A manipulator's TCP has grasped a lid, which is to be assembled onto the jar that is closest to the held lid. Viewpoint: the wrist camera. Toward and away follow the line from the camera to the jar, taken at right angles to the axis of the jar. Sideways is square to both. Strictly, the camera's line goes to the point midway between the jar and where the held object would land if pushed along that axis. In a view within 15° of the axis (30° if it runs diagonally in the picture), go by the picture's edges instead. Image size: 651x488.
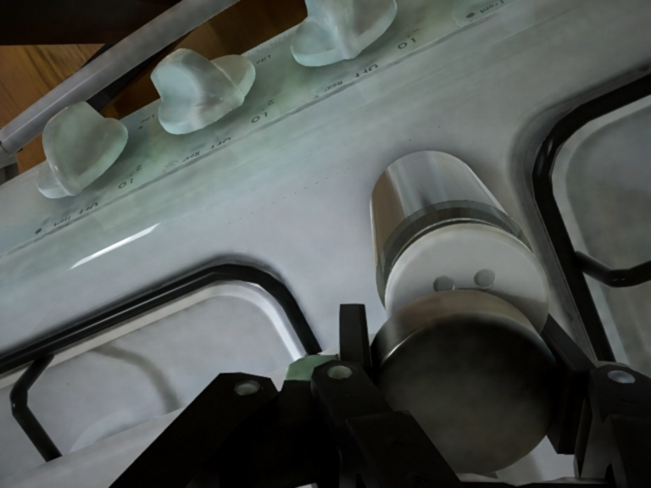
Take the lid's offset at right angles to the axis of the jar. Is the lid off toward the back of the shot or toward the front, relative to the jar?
Toward the back
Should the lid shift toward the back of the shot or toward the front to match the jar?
Toward the front
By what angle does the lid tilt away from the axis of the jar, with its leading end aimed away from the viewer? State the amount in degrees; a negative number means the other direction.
-1
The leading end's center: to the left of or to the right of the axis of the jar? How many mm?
Left, 8.1 mm
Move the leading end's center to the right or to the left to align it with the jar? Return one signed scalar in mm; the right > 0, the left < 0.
+8.1
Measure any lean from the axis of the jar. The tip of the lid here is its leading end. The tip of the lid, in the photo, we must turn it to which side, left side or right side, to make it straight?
right
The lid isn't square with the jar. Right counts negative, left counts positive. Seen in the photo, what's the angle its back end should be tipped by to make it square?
3°
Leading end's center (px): [452, 369]
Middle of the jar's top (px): [467, 307]
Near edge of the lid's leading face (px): [427, 293]
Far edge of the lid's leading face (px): [476, 438]
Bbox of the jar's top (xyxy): [386, 230, 550, 378]
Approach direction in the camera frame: [0.05, -0.33, 0.94]
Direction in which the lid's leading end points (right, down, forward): [0.00, -0.33, 0.94]
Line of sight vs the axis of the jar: 27 degrees
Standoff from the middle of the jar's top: 1.7 mm
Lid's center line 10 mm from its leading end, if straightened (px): [459, 391]
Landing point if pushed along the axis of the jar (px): [451, 365]
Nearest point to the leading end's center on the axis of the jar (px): [469, 310]
